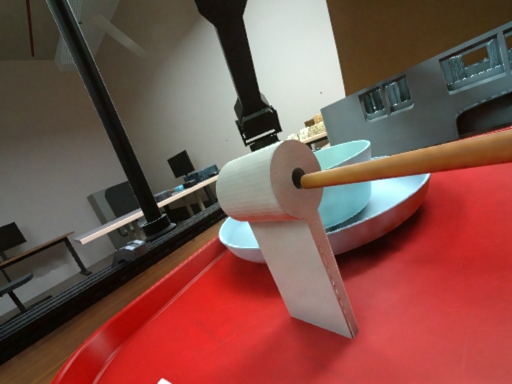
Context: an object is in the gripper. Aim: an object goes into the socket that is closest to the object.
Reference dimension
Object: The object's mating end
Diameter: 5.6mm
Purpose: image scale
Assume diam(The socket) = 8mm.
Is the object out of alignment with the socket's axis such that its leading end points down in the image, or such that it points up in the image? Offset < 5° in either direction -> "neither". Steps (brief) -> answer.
Leading end at (303, 182)
30 mm back along its center line: (396, 166)
If it were straight, that would be at (396, 164)
The difference has a component of 1.4 px down in the image
At about 3.96 px/mm, that's 1.4 / 3.96 = 0.4 mm
Its tail end leans asin(0.4 / 30) = 1° that way, so its leading end points up in the image
Final answer: neither
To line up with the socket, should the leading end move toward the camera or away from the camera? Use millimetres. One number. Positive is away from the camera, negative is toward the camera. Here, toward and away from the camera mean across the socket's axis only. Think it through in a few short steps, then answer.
Leading end at (303, 182), socket at (299, 178)
Gap along the axis ≈ 2.4 mm
Pushed straight in, it lands at (298, 183)
Its miss has a component of 1.8 px toward the camera
Scale that way ≈ 1.83 px/mm
Offset = 1.8 / 1.83 = 1.0 mm
Final answer: +1.0
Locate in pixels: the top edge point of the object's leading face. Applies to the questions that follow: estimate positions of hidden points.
(302, 175)
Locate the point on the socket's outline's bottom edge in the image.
(301, 189)
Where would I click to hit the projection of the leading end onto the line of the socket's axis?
(304, 177)
